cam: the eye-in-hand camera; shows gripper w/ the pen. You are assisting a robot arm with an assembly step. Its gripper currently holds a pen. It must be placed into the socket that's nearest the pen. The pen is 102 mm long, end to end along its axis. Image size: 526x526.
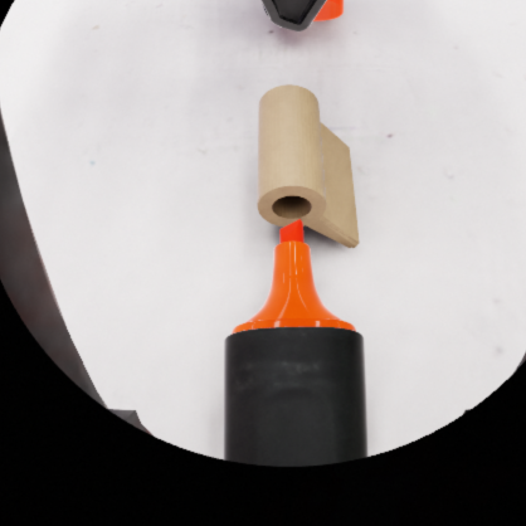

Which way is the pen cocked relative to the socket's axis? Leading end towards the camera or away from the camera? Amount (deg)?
6° towards
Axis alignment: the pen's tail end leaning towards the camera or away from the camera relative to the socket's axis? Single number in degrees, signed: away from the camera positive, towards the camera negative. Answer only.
+6
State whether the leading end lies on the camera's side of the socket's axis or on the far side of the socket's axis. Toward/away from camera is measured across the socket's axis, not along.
camera's side
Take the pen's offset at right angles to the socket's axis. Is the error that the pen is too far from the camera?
No
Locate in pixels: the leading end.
(292, 222)
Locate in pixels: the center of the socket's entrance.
(291, 207)
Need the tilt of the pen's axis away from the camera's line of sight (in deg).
59
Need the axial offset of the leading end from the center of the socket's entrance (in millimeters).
9.0
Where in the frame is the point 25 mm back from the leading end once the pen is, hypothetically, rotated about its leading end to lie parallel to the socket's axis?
(294, 324)
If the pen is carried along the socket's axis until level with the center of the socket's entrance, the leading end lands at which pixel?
(291, 190)
